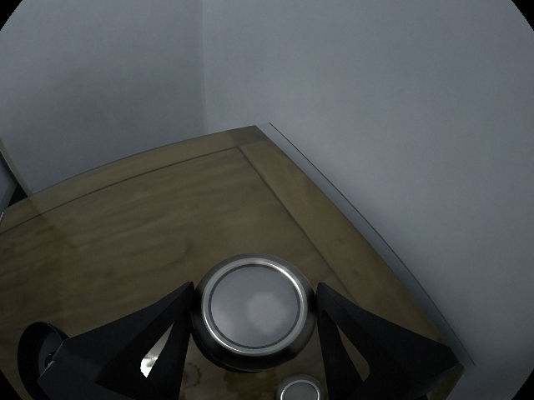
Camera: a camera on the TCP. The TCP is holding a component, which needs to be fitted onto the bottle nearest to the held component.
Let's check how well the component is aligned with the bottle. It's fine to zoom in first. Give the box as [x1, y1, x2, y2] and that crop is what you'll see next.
[140, 160, 380, 400]
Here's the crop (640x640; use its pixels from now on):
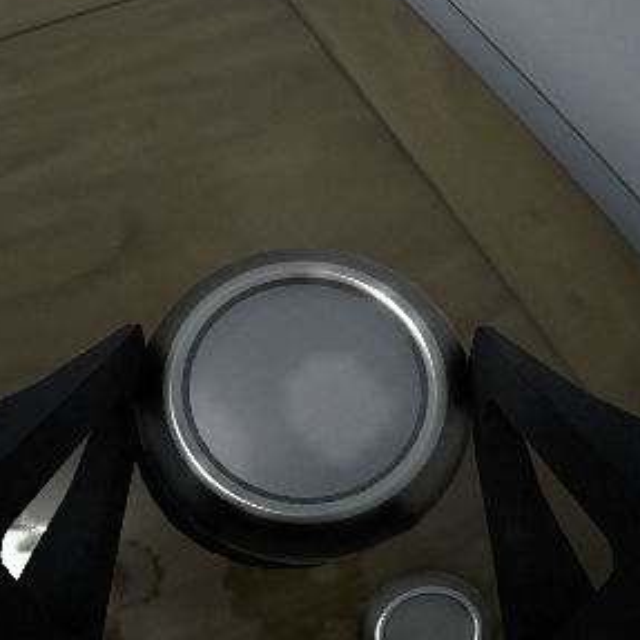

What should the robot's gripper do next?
Shift the component 4 mm left and 4 mm toward the bottom of the picture. Then guide it straight on.
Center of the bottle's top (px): [282, 420]
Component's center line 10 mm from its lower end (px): [305, 388]
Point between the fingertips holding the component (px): [306, 355]
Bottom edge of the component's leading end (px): [301, 564]
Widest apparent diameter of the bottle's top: 307 px
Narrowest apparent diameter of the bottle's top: 282 px
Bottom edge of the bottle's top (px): [277, 571]
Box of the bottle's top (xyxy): [129, 285, 435, 571]
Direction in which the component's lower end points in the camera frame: [-0.05, 0.69, 0.72]
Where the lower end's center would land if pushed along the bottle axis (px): [304, 403]
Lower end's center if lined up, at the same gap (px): [282, 419]
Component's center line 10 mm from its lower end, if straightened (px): [306, 388]
